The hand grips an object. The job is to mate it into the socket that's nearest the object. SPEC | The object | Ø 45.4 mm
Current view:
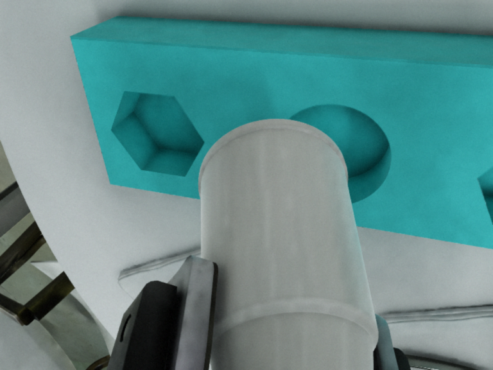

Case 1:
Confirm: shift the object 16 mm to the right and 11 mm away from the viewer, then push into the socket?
No. Tilt the object's tail end 18° to the left, pivoting on its leading end. Then make that move, and guide it straight in.
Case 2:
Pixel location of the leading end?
(272,182)
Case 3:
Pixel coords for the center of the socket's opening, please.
(329,158)
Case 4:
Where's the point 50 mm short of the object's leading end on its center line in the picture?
(288,335)
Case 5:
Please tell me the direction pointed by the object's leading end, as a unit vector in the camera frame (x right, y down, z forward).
[-0.02, -0.65, 0.76]
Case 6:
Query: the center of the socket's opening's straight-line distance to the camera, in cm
16.0 cm
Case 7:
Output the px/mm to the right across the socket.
2.5
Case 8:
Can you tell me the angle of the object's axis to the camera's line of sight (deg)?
40°
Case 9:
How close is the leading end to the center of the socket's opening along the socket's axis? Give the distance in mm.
40 mm
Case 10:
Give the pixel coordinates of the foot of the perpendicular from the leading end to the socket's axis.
(314,223)
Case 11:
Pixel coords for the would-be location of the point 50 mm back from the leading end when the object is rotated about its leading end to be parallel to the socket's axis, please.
(216,316)
